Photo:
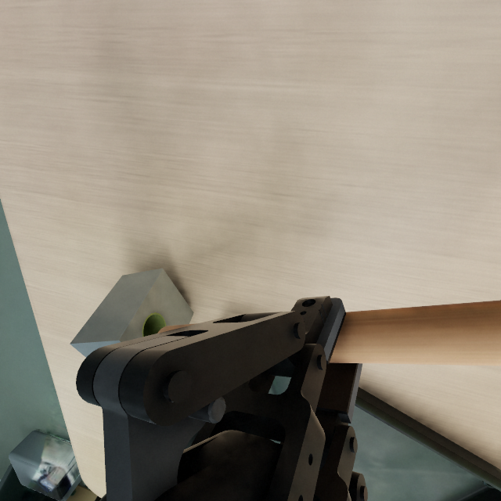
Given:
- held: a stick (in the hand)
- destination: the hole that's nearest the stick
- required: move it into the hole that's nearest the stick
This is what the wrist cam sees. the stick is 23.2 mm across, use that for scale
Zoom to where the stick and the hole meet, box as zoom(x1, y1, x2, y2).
zoom(80, 280, 200, 400)
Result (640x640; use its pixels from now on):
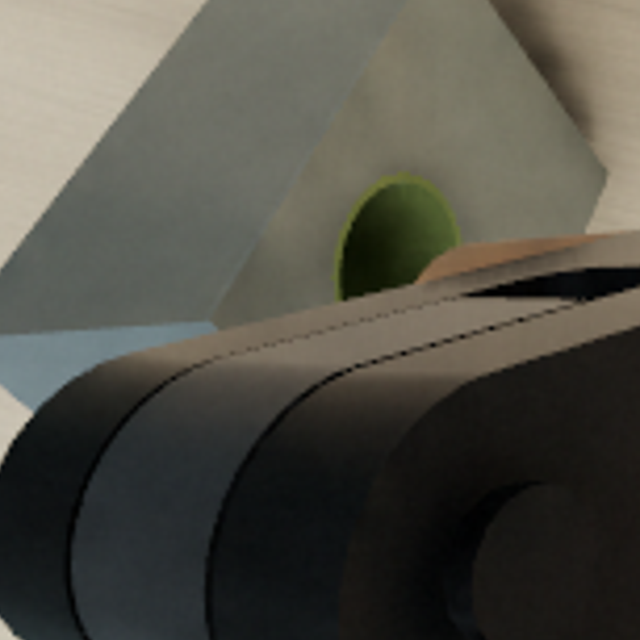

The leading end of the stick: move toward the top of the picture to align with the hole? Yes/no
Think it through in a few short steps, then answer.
Leading end at (466,331), hole at (402,270)
Gap along the axis ≈ 16.5 mm
Pushed straight in, it lands at (369,337)
Its miss has a component of 64.8 px toward the bottom of the picture
Scale that way ≈ 7.31 px/mm
Offset = 64.8 / 7.31 = 8.9 mm
Final answer: yes

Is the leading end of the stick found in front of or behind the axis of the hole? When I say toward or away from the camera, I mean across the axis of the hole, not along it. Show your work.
Leading end at (466,331), hole at (402,270)
Gap along the axis ≈ 16.5 mm
Pushed straight in, it lands at (369,337)
Its miss has a component of 31.2 px toward the viewer
Scale that way ≈ 4.86 px/mm
Offset = 31.2 / 4.86 = 6.4 mm
Final answer: in front

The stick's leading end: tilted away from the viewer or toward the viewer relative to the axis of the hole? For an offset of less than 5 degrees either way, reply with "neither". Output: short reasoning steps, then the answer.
Leading end at (466,331)
10 mm back along its center line: (516,330)
If it were straight, that would be at (527,327)
The difference has a component of 9.6 px toward the viewer
At about 4.59 px/mm, that's 9.6 / 4.59 = 2.1 mm
Its tail end leans asin(2.1 / 10) = 12° that way, so its leading end points away from the viewer
Final answer: away

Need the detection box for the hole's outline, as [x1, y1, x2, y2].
[340, 182, 458, 362]

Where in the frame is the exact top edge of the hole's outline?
(404,181)

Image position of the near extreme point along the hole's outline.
(339,273)

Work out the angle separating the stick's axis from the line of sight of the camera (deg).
40 degrees
